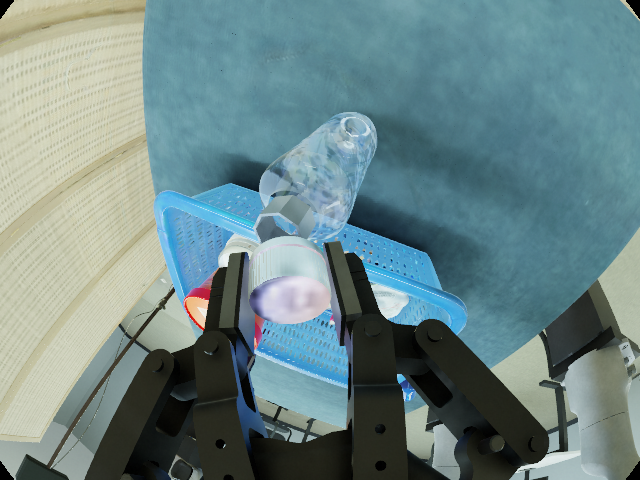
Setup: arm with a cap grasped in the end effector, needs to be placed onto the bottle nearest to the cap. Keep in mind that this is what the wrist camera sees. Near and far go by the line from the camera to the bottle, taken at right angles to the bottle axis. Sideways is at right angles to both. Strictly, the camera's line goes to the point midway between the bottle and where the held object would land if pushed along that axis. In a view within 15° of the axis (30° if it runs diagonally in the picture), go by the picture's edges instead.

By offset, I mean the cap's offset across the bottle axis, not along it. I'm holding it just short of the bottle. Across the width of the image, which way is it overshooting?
To the right.

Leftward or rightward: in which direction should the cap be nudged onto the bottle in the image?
Leftward

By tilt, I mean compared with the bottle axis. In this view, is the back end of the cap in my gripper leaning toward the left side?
No
